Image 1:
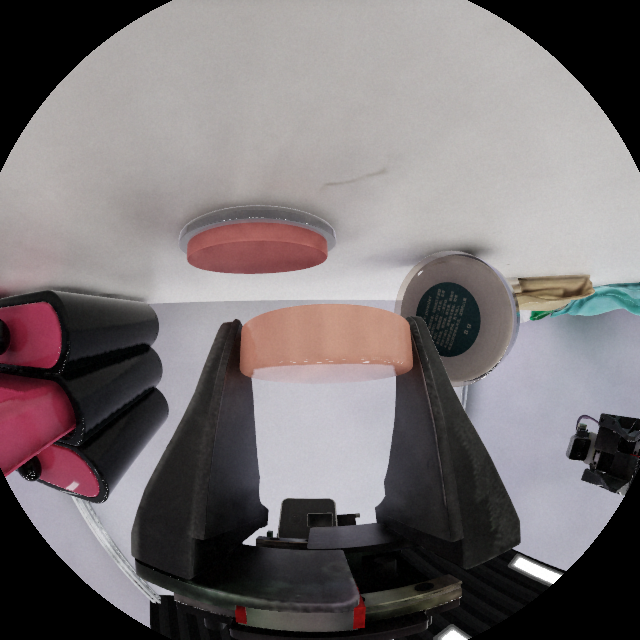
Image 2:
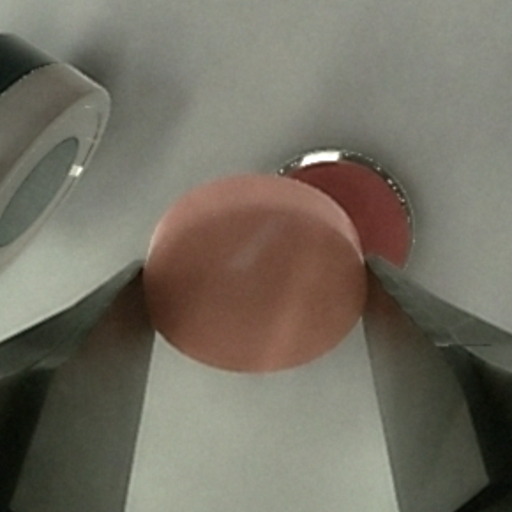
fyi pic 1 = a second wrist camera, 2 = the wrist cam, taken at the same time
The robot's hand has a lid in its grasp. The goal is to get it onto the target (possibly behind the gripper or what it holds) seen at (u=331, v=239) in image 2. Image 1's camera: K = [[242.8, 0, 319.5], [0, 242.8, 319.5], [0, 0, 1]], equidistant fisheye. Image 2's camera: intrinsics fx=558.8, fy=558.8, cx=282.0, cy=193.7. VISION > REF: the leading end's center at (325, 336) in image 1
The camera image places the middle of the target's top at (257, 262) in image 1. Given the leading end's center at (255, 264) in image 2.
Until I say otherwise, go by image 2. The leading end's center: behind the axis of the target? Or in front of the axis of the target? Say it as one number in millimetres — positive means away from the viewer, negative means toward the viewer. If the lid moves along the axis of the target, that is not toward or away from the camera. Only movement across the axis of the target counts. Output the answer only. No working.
-3.4
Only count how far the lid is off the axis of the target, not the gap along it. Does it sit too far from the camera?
No.
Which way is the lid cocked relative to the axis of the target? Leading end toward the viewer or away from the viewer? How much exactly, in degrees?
21° toward
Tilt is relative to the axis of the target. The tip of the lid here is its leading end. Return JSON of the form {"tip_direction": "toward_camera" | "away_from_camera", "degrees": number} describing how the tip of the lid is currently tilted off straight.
{"tip_direction": "toward_camera", "degrees": 21}
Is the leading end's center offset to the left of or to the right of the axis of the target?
Left
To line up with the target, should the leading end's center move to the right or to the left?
Right
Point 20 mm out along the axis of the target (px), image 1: (258, 320)
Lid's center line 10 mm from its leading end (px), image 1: (326, 365)
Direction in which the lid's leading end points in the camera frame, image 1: [-0.01, -0.94, 0.34]
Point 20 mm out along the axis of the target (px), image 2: (339, 259)
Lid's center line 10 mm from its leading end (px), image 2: (255, 290)
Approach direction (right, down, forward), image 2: [-0.01, -0.19, 0.98]
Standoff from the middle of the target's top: 26.1 mm
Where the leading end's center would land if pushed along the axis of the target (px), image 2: (258, 238)
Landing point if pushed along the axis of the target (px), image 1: (323, 259)
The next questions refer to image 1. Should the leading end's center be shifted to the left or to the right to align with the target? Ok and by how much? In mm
22.7 mm left
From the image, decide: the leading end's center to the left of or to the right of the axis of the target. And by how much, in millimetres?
22.7 mm right
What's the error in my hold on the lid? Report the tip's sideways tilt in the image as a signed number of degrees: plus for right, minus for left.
3°
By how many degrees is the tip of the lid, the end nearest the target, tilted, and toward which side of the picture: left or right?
3° to the right
